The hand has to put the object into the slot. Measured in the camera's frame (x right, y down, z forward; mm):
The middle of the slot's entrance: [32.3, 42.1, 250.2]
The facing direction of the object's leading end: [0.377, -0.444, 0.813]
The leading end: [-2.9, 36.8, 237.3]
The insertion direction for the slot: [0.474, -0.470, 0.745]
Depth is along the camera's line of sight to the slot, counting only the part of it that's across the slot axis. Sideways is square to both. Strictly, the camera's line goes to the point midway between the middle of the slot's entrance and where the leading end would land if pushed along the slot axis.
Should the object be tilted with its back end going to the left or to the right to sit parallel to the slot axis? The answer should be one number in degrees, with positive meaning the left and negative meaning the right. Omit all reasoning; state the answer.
4
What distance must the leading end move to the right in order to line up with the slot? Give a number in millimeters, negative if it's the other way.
29.4
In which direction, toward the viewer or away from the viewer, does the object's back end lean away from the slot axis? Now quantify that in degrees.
6° toward
